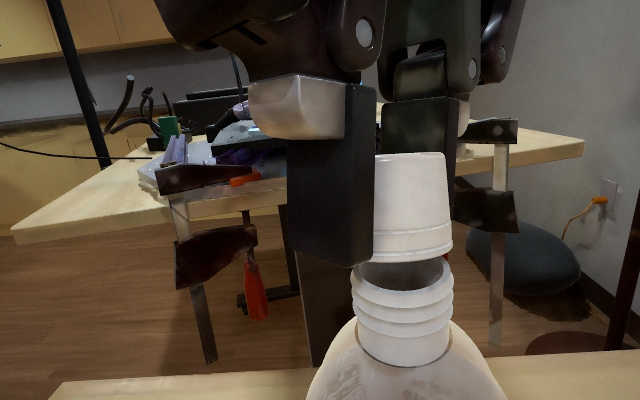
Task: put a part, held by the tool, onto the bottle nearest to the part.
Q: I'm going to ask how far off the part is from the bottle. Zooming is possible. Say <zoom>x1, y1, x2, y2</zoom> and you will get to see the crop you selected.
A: <zoom>260, 100, 520, 360</zoom>
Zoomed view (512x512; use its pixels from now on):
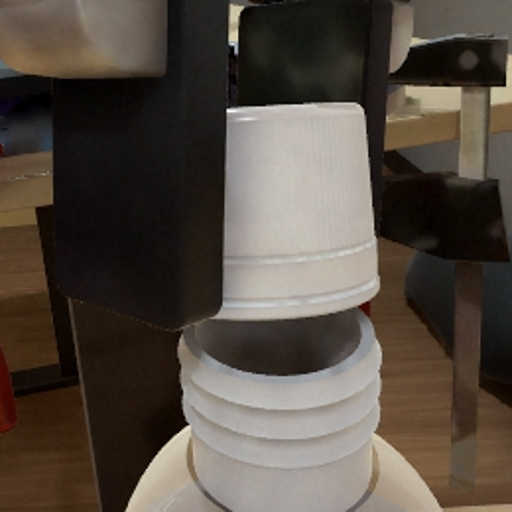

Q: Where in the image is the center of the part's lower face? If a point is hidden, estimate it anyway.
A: (249,286)

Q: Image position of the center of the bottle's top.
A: (275,327)

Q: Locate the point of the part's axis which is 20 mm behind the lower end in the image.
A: (243,135)

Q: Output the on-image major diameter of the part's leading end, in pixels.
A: 252 px

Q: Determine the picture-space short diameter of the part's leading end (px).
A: 61 px

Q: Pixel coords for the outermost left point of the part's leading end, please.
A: (129,286)

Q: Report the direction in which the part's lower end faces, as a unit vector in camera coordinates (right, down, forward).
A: [0.05, 0.99, 0.11]

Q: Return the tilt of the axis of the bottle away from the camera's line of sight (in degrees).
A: 59°

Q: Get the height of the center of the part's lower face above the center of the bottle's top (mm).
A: 6.1 mm

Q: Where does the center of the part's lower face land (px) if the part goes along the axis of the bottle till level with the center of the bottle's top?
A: (250,326)

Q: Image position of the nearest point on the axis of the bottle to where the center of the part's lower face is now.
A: (274,287)

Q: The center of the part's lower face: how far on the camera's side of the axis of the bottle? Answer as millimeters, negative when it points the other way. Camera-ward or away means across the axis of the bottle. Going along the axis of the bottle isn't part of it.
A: -0.5

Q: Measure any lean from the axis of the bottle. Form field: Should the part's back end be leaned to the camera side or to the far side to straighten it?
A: The back end should be leaned 14° to the camera side.

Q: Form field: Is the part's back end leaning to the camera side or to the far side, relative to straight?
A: The back end leans 14° to the far side.
